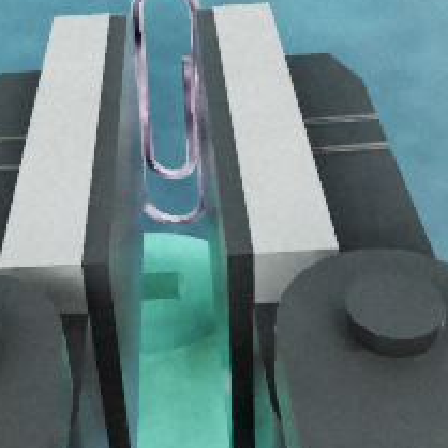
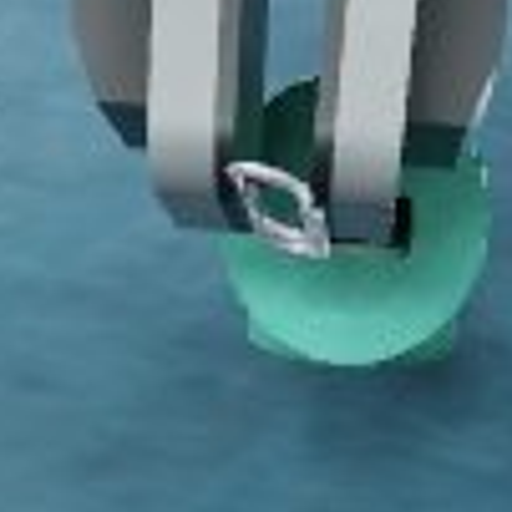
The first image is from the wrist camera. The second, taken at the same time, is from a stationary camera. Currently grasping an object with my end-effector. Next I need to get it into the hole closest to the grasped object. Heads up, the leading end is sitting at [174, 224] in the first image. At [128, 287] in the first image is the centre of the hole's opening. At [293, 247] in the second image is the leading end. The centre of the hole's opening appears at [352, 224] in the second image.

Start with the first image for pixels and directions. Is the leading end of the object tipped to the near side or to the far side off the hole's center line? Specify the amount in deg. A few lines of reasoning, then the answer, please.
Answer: If it were straight, the object would be seen about 64° from end-on
It's seen about 51° from end-on
Its tail end leans 64 - 51 = 13° to the near side, so its leading end points to the far side
=> 13 degrees to the far side
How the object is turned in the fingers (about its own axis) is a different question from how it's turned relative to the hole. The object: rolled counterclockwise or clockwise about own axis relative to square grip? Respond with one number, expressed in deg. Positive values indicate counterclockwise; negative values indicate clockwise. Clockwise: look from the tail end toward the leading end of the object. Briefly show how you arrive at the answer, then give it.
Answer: Across its leading end, its midline runs from [147, 222] to [202, 226]
Square in the fingers, that would run from [147, 225] to [202, 222]
So it's rolled about 12° clockwise
=> -12
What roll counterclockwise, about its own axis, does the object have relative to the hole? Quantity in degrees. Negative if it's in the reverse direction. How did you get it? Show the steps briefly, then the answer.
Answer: Across its leading end, its midline runs from [147, 222] to [202, 226]
Matched to the hole, that would run from [147, 225] to [202, 222]
So it's rolled about 13° clockwise
=> -13
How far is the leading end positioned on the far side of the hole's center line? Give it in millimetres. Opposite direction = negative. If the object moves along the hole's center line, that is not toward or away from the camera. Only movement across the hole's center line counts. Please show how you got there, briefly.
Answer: Leading end at [174, 224], hole at [128, 287]
Gap along the axis ≈ 6.3 mm
Pushed straight in, it lands at [178, 275]
Its miss has a component of 8.2 px to the far side
Scale that way ≈ 4.46 px/mm
Offset = 8.2 / 4.46 = 1.8 mm
=> 1.8
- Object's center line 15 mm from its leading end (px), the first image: [167, 107]
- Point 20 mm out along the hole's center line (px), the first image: [112, 114]
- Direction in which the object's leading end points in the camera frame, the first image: [0.06, 0.83, 0.56]
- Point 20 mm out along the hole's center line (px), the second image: [347, 235]
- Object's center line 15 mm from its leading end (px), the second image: [283, 213]
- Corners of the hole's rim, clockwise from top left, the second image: [292, 188], [416, 195], [411, 259], [289, 252]
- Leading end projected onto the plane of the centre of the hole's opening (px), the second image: [297, 243]
